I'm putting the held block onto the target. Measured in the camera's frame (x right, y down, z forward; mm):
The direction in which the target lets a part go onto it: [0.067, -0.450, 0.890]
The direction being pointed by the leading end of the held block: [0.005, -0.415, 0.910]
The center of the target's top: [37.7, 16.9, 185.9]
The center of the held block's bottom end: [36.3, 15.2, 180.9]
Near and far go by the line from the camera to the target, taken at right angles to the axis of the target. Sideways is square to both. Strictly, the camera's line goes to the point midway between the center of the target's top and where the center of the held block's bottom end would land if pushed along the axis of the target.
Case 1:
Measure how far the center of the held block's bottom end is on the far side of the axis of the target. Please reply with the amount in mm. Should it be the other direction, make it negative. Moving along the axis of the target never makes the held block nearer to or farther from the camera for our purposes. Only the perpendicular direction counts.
-4.0
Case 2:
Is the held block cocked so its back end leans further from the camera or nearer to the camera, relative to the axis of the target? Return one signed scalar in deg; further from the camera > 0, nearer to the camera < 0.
-1
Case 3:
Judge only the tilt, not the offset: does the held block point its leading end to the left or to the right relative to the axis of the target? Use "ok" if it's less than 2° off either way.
Left
